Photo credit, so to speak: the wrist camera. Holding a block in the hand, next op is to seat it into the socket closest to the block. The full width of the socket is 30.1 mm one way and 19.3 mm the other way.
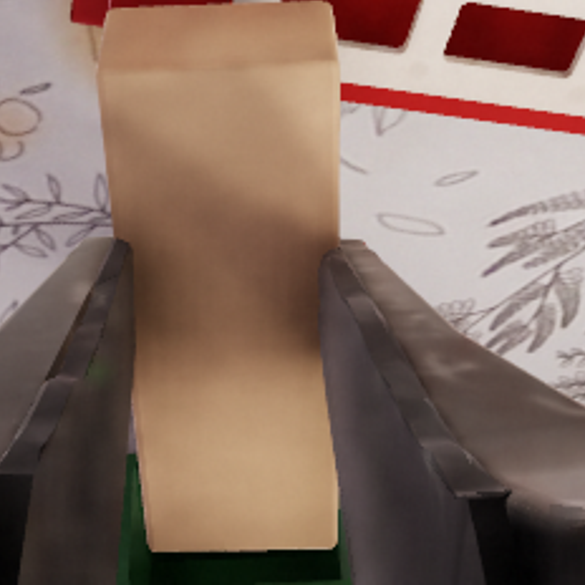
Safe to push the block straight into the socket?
No. Tilt the block's back end 9 degrees to the near side, pivoting on its leading end. Then push it straight in.
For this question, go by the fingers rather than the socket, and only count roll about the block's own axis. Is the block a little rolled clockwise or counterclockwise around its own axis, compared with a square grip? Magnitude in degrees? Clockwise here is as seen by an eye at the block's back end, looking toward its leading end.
clockwise, 1 degree
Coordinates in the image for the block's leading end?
(242, 510)
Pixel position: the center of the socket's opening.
(238, 519)
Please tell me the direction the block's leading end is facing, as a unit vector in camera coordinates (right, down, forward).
[0.05, 0.85, 0.53]
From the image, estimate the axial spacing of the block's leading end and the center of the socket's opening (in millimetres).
2.8 mm
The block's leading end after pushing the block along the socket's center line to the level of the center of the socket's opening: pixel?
(243, 521)
